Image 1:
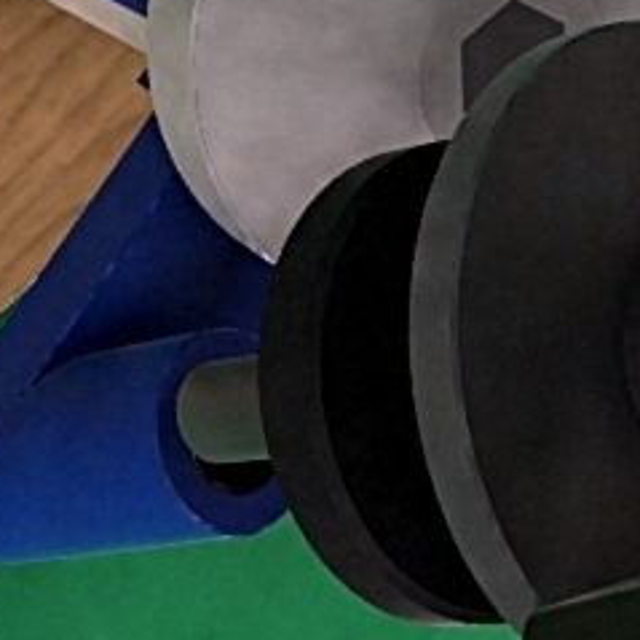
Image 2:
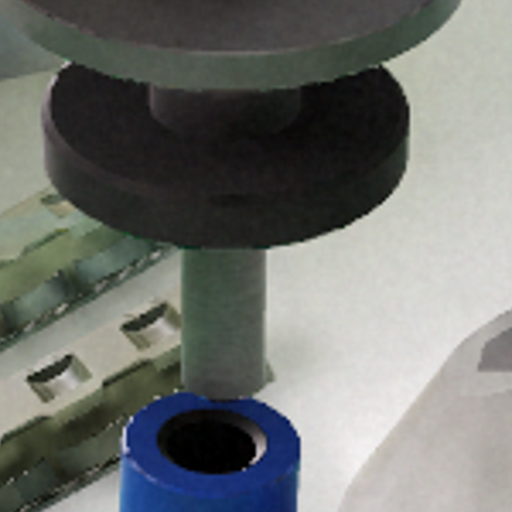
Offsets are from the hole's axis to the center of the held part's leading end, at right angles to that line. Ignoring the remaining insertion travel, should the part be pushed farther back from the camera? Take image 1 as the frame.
Yes.

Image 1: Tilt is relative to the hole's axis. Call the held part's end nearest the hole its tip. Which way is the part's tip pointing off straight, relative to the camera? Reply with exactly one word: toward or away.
away

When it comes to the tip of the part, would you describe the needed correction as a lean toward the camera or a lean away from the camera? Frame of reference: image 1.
Toward

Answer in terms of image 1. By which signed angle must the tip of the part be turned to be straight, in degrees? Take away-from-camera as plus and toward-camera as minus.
-2°

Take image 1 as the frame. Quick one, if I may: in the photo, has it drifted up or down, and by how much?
Up, 2 mm

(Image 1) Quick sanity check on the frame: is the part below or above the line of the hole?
Above
